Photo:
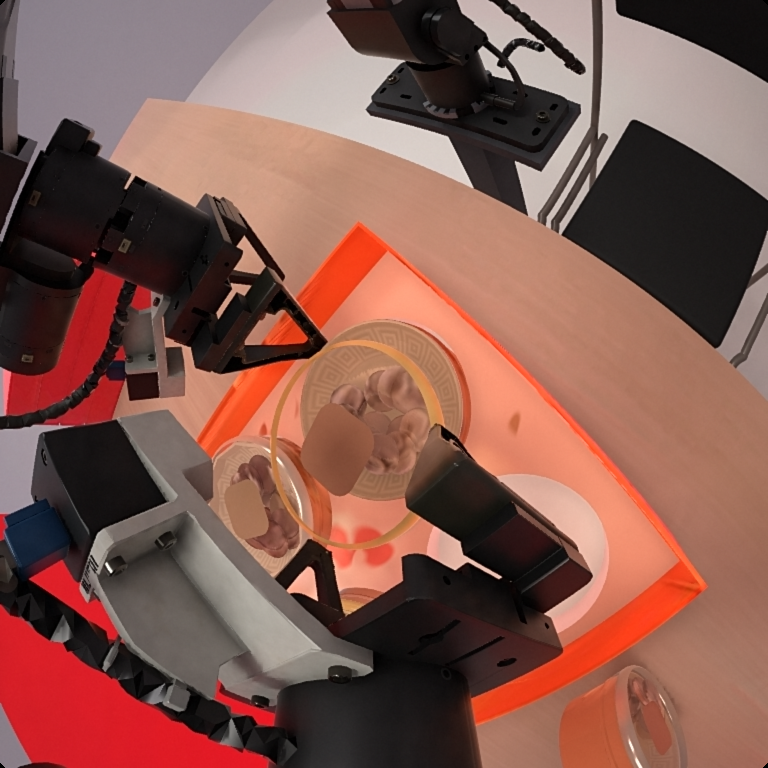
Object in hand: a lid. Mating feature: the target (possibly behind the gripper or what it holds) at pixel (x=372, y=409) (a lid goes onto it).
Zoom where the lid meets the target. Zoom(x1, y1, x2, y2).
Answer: zoom(140, 240, 570, 670)
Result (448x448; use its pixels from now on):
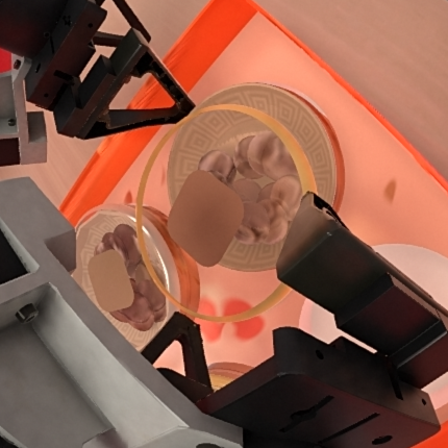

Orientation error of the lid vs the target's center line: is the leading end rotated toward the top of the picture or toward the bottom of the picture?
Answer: Down

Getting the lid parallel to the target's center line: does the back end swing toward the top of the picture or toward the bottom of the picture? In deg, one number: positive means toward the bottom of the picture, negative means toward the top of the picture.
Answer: 6

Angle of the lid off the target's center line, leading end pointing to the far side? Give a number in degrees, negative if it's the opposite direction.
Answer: -5

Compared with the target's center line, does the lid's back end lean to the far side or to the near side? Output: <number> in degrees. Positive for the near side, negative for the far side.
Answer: -5

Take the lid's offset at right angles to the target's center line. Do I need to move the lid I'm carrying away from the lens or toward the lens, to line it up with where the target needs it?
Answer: I need to move it toward the lens.

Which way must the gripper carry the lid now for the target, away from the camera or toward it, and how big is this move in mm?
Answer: Toward the camera, 3.9 mm.

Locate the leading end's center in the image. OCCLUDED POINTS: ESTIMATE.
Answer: [223, 213]

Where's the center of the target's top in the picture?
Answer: [241, 176]

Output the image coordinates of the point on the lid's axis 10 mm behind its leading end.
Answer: [211, 212]

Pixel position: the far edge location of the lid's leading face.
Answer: [149, 214]

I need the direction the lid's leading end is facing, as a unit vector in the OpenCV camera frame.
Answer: [0.52, 0.18, 0.84]

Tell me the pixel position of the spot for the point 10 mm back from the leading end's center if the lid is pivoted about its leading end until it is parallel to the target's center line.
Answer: [213, 214]

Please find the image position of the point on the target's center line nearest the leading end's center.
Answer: [227, 176]

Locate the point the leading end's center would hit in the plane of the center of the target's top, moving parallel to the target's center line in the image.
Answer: [237, 211]
